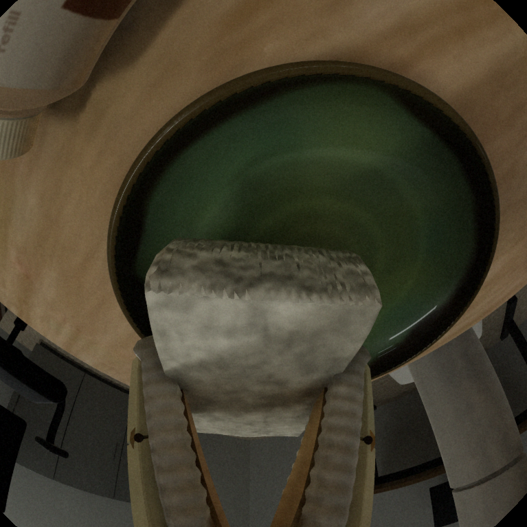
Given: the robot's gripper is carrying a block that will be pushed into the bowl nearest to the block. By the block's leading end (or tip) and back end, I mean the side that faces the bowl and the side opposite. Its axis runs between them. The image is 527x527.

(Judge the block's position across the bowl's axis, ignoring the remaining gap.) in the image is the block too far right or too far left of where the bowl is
too far left
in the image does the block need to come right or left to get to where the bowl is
right
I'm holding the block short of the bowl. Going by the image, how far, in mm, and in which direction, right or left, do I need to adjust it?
36.0 mm, right
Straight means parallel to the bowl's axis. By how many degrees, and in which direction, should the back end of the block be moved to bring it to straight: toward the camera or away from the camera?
6°, away from the camera
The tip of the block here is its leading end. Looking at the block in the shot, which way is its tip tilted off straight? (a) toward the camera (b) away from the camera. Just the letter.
b
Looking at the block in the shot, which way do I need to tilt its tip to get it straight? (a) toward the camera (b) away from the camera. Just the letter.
a
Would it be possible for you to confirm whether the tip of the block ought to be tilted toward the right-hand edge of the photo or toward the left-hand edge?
It ought to be tilted toward the right-hand edge.
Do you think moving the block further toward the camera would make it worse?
No
